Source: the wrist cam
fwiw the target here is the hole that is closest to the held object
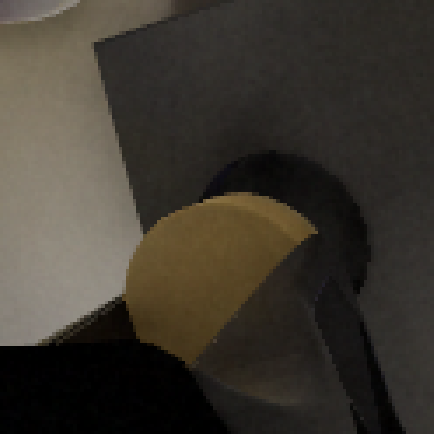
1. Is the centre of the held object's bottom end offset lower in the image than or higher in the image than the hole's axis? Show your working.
Leading end at (244, 289), hole at (276, 245)
Gap along the axis ≈ 12.3 mm
Pushed straight in, it lands at (272, 267)
Its miss has a component of 22.7 px toward the bottom of the picture
Scale that way ≈ 5.34 px/mm
Offset = 22.7 / 5.34 = 4.3 mm
Final answer: lower
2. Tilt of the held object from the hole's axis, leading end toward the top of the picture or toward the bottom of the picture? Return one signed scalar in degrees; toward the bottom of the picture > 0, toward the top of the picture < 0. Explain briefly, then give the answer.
Leading end at (244, 289)
10 mm back along its center line: (225, 302)
If it were straight, that would be at (217, 309)
The difference has a component of 7.1 px toward the top of the picture
At about 6.0 px/mm, that's 7.1 / 6.0 = 1.2 mm
Its rear end leans asin(1.2 / 10) = 7° that way, so its leading end points toward the bottom of the picture
Final answer: 7
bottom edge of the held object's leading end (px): (238, 379)
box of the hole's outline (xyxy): [193, 152, 369, 333]
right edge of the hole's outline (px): (369, 259)
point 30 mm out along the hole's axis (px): (198, 300)
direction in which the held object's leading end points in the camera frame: [0.36, -0.18, 0.91]
